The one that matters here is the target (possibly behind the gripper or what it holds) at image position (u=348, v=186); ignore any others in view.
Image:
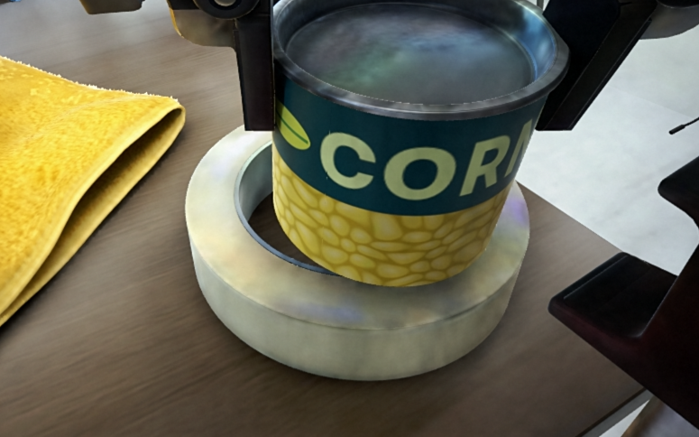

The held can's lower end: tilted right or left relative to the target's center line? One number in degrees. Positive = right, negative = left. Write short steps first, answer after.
Lower end at (379, 197)
50 mm back along its center line: (404, 49)
If it were straight, that would be at (397, 41)
The difference has a component of 7.5 px right
At about 4.34 px/mm, that's 7.5 / 4.34 = 1.7 mm
Its back end leans asin(1.7 / 50) = 2° that way, so its lower end points left
Final answer: -2

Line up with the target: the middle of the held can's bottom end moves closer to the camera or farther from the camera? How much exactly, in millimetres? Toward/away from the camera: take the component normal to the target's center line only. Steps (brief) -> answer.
Lower end at (379, 197), target at (348, 186)
Gap along the axis ≈ 12.7 mm
Pushed straight in, it lands at (376, 227)
Its miss has a component of 37.8 px closer to the camera
Scale that way ≈ 2.05 px/mm
Offset = 37.8 / 2.05 = 18.4 mm
Final answer: Farther, 18.4 mm

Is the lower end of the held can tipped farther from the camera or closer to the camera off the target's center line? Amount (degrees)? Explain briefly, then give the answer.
If it were straight, the held can would be seen about 49° from end-on
It's seen about 45° from end-on
Its back end leans 49 - 45 = 4° closer to the camera, so its lower end points farther from the camera
Final answer: Farther, 4°

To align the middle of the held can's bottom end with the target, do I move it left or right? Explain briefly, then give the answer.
Lower end at (379, 197), target at (348, 186)
Gap along the axis ≈ 12.7 mm
Pushed straight in, it lands at (376, 227)
Its miss has a component of 30.7 px right
Scale that way ≈ 3.11 px/mm
Offset = 30.7 / 3.11 = 9.9 mm
Final answer: Left

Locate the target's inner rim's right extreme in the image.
(467, 198)

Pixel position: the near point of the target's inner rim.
(338, 272)

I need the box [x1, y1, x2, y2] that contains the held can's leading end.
[273, 130, 493, 287]

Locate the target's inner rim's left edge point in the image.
(241, 175)

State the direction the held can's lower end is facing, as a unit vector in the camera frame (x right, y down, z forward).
[0.04, 0.76, 0.65]

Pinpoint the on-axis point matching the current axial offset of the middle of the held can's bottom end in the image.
(350, 157)
